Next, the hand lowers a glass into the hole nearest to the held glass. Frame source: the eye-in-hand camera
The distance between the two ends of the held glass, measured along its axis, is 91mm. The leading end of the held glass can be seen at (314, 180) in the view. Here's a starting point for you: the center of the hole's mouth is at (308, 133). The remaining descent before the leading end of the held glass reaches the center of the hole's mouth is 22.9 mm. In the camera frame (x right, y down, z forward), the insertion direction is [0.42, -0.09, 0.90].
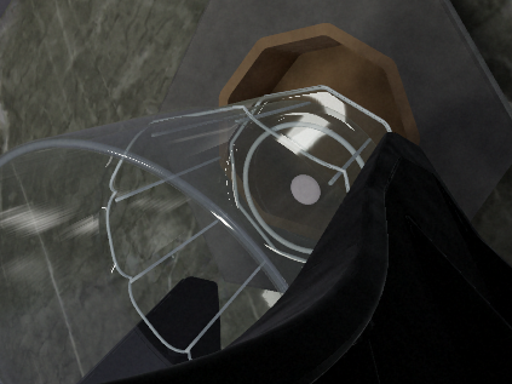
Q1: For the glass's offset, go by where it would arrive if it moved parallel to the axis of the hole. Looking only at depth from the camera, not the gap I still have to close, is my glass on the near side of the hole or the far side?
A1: It's on the near side.

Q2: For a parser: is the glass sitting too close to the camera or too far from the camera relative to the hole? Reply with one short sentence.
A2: It is too close to the camera.

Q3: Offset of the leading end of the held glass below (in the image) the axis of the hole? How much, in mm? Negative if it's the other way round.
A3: +16.2

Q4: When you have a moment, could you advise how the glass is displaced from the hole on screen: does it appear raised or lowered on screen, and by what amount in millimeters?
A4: Lowered, 16.2 mm
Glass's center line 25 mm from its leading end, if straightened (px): (282, 195)
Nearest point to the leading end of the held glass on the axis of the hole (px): (282, 139)
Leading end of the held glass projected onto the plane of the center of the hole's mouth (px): (337, 170)

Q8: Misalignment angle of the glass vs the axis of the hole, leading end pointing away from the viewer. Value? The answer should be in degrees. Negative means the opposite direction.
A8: -5

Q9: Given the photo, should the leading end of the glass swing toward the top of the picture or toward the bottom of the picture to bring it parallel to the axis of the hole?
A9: Down

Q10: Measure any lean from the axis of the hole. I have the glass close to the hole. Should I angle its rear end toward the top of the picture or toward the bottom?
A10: Top
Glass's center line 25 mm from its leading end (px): (281, 212)
